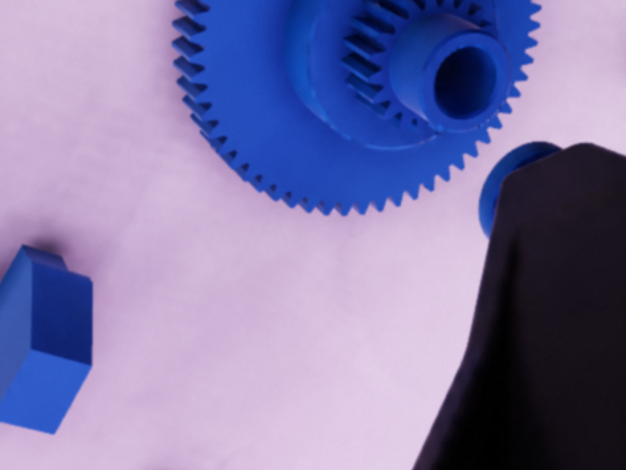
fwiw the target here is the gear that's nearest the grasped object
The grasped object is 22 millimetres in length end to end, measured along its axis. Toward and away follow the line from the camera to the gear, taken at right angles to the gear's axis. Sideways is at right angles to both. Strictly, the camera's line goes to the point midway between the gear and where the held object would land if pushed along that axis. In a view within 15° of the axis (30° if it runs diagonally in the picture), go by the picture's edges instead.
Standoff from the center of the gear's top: 0.023 m
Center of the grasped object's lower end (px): (527, 195)
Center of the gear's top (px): (467, 81)
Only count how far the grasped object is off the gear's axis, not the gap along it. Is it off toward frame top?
No
